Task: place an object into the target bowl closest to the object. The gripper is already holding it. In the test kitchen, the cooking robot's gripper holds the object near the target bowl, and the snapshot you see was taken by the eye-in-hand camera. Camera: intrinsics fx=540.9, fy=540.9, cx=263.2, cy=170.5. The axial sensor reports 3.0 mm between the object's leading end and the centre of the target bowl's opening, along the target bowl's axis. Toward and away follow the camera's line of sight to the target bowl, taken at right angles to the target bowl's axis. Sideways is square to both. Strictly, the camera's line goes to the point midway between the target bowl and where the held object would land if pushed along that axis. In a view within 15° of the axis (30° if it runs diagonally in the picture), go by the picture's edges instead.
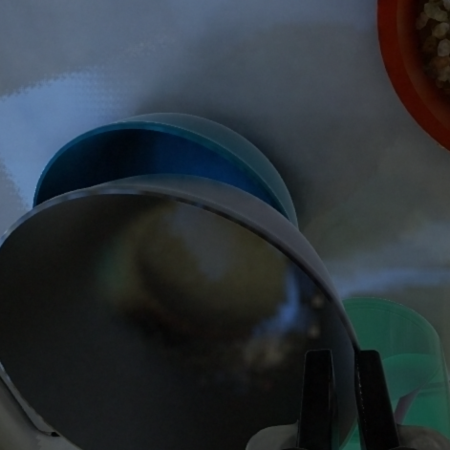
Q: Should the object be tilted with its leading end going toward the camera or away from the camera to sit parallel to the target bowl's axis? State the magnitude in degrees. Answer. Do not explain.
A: Toward, 1°
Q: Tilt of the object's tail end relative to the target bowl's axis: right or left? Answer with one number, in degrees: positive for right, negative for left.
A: 1
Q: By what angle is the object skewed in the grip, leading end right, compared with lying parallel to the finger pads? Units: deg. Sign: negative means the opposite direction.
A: 7
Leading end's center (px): (208, 269)
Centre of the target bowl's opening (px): (160, 255)
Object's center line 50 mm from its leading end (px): (160, 363)
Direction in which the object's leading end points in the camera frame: [0.20, -0.40, 0.90]
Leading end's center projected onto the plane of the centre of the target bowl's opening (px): (211, 265)
